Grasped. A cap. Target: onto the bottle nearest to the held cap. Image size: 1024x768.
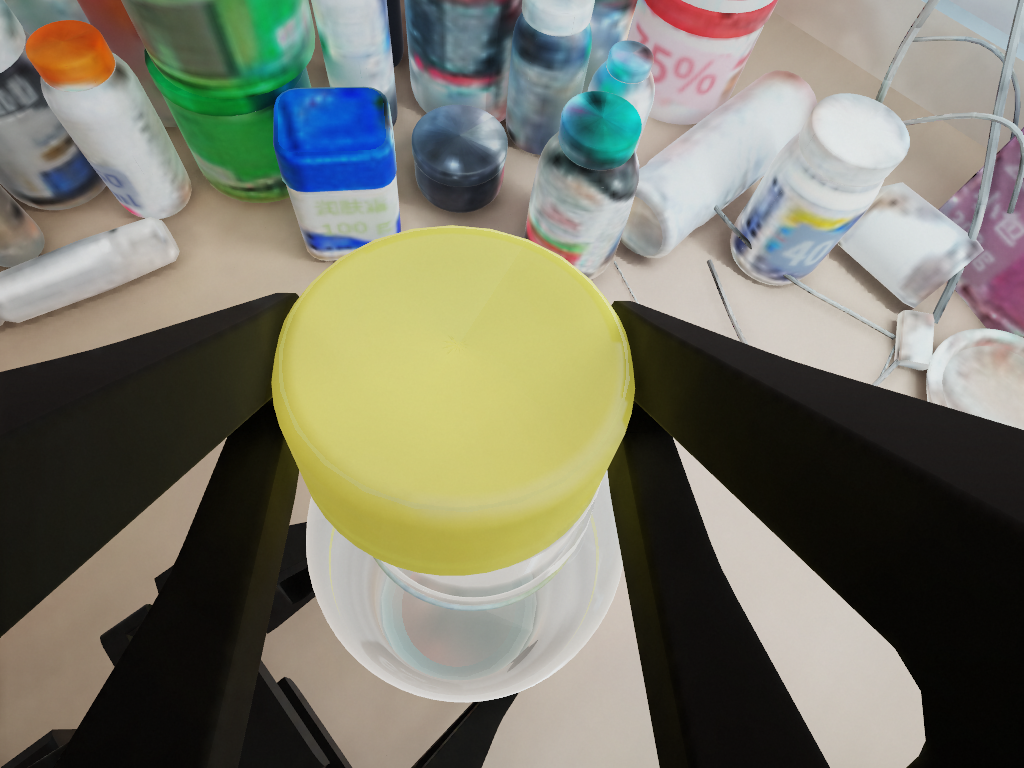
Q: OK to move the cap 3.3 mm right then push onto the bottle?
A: Not yet. Swing the cap's top 8° towards the camera, pivoting on its lower end. Then make that move, and push it straight on.

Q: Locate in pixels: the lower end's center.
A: x=456, y=425

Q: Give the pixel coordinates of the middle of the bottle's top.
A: x=480, y=436

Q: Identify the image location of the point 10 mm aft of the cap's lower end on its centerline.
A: x=457, y=385

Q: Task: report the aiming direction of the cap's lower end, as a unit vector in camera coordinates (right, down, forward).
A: [-0.09, 0.55, 0.83]

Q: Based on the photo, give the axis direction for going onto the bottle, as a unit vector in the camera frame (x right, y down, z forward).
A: [-0.08, 0.42, 0.90]

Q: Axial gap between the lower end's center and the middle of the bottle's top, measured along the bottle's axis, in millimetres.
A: 4.4 mm

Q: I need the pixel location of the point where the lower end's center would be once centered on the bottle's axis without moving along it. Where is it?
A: x=481, y=425

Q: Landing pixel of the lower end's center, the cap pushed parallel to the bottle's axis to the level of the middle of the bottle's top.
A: x=456, y=436

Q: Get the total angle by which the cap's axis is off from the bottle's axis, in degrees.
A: 8
